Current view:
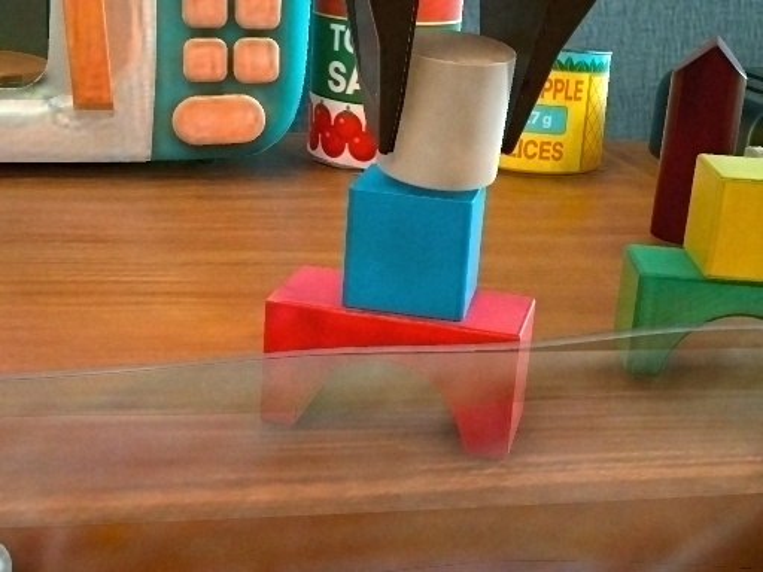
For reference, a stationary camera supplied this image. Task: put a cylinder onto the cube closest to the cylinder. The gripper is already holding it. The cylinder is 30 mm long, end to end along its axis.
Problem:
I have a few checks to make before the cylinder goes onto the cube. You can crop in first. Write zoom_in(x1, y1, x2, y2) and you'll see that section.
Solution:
zoom_in(320, 0, 610, 290)
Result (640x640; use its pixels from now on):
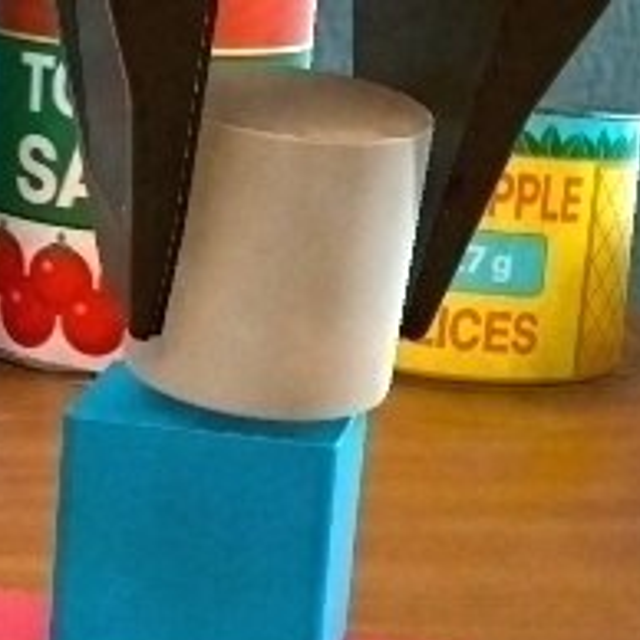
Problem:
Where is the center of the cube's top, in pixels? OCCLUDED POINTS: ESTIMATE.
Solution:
(220, 398)
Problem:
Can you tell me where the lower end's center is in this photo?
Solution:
(255, 372)
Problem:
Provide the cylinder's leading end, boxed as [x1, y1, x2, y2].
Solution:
[122, 324, 387, 422]
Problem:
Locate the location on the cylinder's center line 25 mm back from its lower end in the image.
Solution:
(288, 145)
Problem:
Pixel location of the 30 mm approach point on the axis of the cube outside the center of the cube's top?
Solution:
(243, 117)
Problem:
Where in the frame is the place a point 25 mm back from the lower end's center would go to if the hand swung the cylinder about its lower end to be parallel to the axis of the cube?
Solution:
(275, 137)
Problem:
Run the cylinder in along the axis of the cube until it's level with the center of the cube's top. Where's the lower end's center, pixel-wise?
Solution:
(252, 400)
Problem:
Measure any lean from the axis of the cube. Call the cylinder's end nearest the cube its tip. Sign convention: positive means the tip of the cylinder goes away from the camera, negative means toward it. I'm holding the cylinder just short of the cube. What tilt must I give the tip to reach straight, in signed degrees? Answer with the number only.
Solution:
-7
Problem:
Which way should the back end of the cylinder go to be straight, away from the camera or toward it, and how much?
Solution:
Away from the camera, 7 degrees.
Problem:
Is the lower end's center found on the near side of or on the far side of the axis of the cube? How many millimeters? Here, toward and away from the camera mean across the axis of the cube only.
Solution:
Far side, 0.4 mm
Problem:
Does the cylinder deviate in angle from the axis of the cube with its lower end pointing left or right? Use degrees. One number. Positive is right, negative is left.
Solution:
-3
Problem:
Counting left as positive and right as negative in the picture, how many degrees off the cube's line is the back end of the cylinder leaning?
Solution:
-3°
